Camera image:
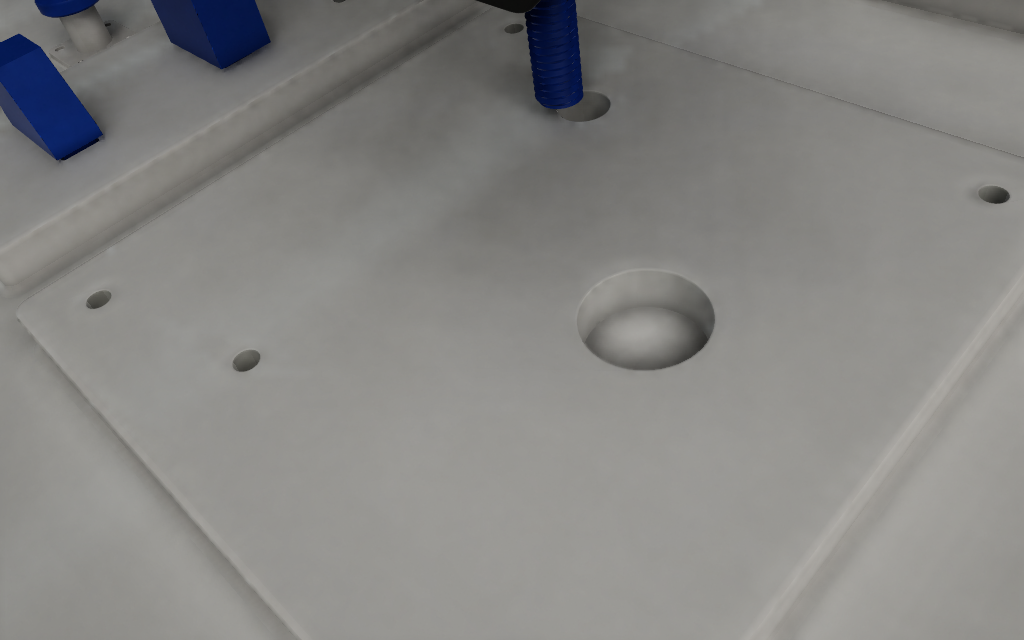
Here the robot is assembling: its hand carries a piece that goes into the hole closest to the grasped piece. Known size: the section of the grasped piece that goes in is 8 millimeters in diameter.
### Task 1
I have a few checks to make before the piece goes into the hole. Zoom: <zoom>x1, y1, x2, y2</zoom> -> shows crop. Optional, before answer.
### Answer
<zoom>450, 0, 640, 190</zoom>
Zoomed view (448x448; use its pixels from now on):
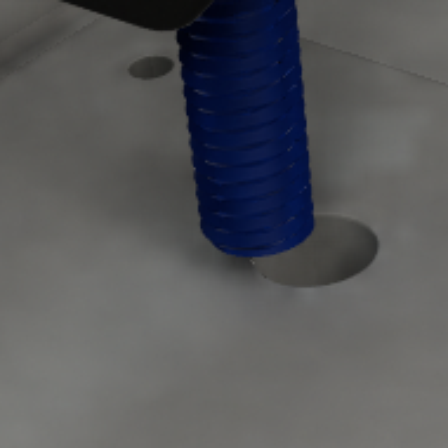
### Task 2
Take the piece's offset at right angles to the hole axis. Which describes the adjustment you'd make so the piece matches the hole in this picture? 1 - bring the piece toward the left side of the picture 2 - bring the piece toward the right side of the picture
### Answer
2
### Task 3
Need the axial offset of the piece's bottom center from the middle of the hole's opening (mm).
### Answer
2
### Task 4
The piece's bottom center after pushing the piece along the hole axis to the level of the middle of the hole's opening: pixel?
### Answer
[260, 254]
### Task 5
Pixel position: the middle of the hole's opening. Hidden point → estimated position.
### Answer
[314, 248]
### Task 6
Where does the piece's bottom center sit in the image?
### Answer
[257, 227]
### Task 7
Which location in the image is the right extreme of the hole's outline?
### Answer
[377, 240]
